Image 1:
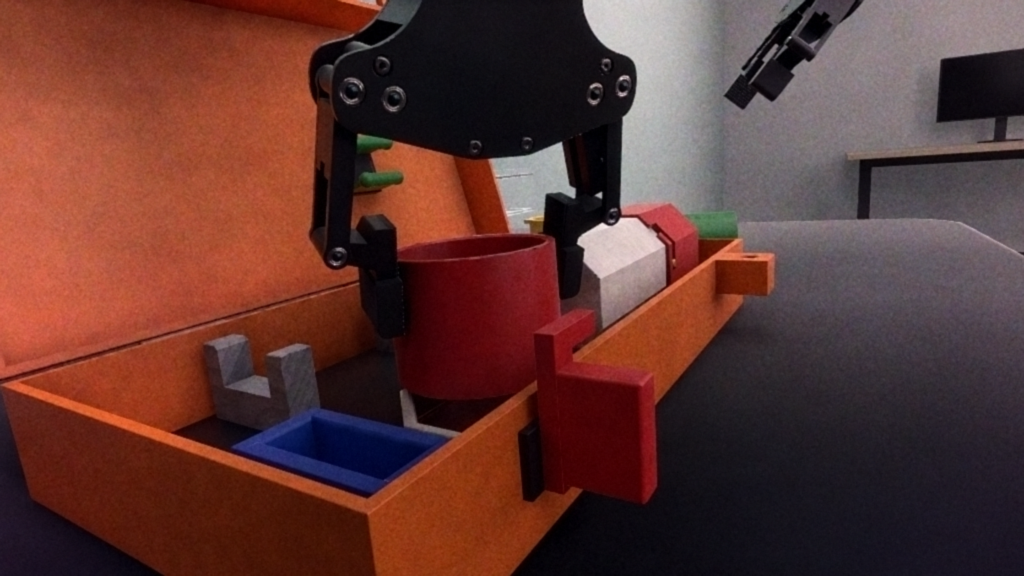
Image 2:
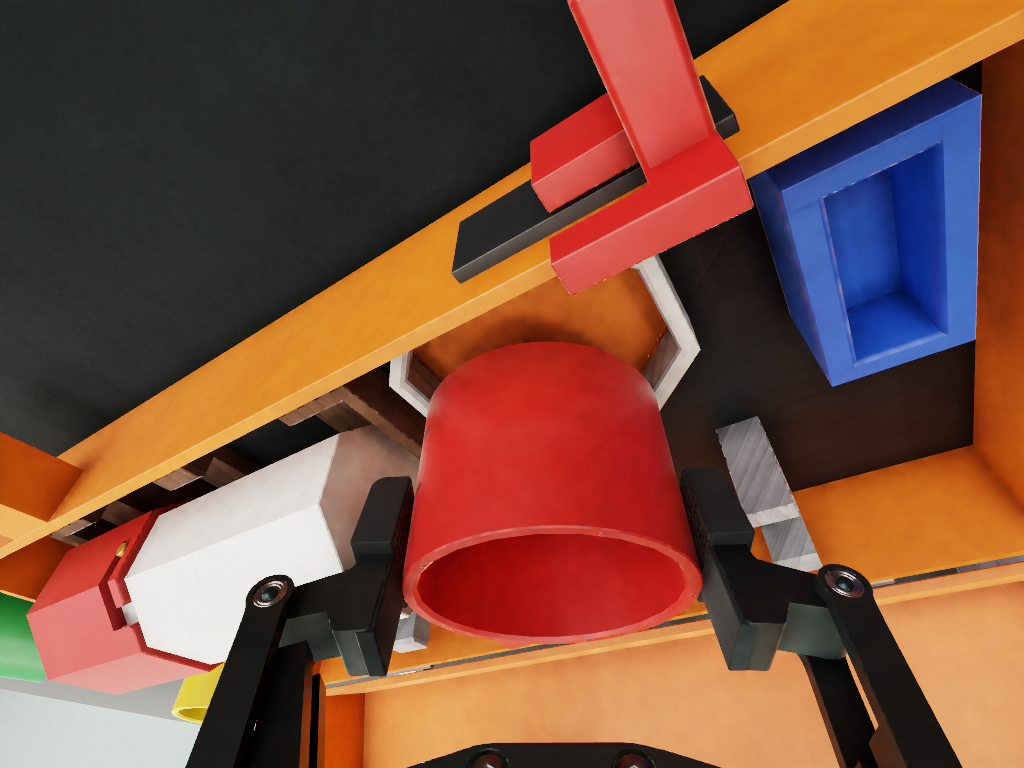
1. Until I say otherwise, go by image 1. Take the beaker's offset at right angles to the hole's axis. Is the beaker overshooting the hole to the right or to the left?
left

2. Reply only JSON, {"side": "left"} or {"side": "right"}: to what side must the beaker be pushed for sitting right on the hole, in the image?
{"side": "right"}

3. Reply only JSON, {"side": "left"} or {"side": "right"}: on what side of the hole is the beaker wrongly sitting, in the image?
{"side": "left"}

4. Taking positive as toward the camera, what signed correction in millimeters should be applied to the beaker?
+14.7 mm

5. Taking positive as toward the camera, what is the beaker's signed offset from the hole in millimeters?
-14.7 mm
